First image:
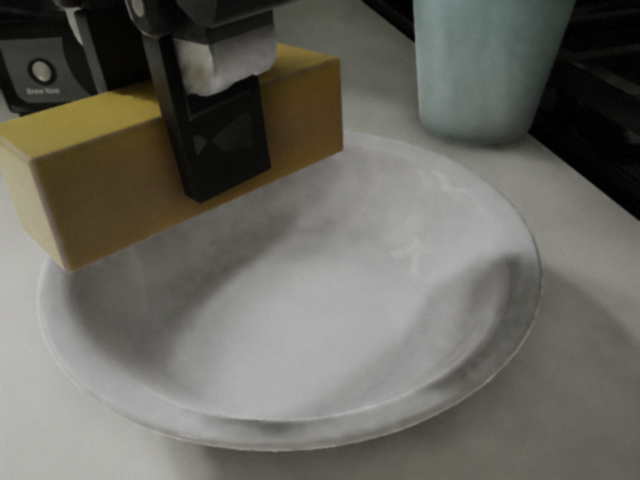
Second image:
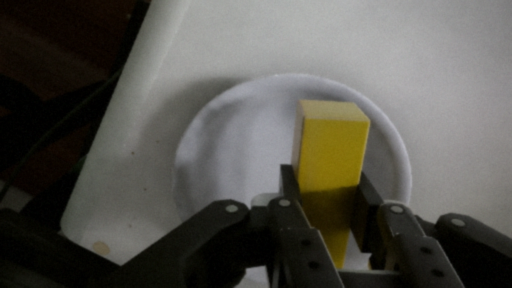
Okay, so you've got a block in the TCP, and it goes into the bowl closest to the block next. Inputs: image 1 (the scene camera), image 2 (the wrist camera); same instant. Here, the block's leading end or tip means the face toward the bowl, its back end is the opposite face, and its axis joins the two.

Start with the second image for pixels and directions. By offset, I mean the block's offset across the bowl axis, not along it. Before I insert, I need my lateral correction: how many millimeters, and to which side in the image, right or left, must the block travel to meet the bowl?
15 mm, left
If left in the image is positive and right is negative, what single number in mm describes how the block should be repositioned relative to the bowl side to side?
+15 mm
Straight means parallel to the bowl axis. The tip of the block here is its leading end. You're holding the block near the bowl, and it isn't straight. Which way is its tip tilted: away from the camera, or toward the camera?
toward
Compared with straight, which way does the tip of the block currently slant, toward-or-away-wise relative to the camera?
Toward the camera
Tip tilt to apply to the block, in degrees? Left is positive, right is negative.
-4°
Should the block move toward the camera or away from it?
away
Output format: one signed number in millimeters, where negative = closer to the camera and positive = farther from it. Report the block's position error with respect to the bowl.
-18
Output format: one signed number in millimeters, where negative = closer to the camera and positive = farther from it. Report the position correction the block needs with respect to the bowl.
18
